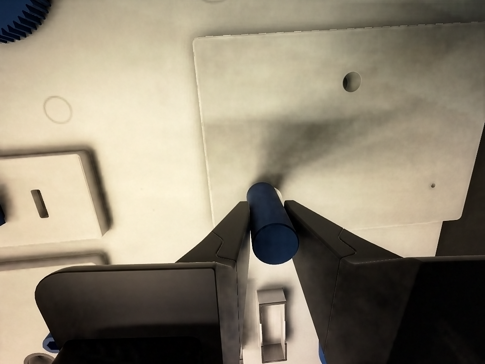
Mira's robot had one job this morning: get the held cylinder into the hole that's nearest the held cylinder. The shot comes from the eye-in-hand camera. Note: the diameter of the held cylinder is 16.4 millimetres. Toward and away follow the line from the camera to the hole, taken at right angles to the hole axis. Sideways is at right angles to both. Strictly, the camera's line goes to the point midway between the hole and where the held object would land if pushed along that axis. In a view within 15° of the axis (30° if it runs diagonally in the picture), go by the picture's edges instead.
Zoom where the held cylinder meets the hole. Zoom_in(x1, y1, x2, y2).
zoom_in(190, 140, 330, 280)
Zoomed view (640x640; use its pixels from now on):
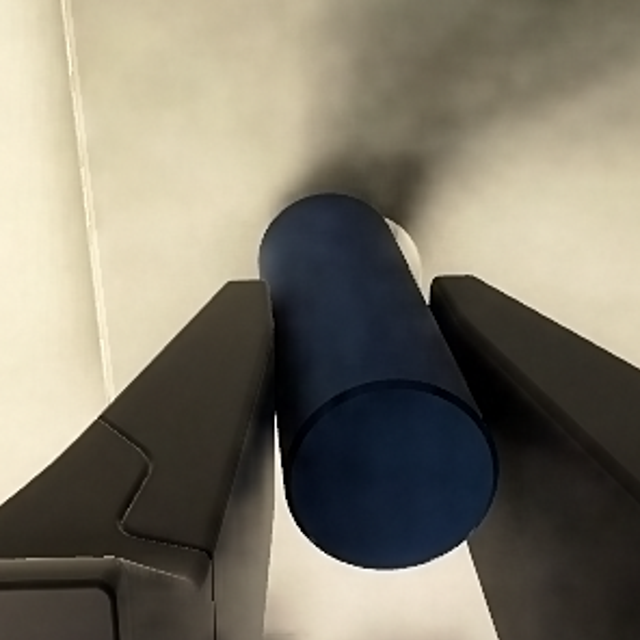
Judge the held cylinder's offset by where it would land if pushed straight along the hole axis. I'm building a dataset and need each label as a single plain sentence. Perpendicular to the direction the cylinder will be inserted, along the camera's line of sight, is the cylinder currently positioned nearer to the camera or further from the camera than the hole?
It is positioned nearer to the camera.
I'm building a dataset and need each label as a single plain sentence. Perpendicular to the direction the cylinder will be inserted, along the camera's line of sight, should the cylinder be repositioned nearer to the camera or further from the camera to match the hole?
It should be repositioned further from the camera.
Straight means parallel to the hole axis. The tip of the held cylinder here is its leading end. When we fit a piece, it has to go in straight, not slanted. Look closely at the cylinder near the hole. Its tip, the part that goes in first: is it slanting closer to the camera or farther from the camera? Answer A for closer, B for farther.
B
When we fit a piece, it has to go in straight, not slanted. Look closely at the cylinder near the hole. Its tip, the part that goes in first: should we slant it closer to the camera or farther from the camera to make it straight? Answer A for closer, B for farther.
A
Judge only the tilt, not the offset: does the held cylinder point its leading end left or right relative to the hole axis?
right
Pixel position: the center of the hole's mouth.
[351, 277]
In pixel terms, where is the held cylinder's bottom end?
[327, 258]
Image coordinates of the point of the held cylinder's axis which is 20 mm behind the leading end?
[347, 326]
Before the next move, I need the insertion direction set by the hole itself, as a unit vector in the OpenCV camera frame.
[-0.07, -0.31, 0.95]
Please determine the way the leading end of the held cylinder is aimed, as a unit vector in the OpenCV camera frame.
[-0.02, -0.29, 0.96]
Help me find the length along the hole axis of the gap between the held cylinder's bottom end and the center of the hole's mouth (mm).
2.7
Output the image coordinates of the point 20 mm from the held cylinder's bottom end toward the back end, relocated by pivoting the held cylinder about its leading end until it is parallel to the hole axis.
[356, 332]
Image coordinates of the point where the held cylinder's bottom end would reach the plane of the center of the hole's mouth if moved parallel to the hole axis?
[324, 250]
